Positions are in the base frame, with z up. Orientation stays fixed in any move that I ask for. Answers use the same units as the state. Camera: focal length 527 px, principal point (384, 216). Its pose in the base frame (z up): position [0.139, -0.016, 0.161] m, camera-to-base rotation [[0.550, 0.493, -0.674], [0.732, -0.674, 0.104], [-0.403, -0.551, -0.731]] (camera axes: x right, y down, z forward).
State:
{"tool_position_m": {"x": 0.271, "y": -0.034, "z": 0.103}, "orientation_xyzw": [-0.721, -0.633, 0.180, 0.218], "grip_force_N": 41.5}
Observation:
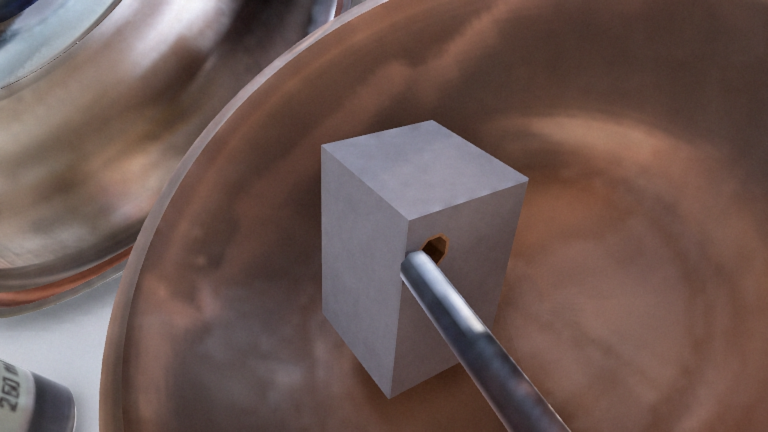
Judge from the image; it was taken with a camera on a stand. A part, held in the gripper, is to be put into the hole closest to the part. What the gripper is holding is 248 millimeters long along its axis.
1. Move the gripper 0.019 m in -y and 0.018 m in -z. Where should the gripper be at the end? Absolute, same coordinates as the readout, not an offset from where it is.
{"x": 0.271, "y": -0.053, "z": 0.085}
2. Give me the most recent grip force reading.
41.5 N
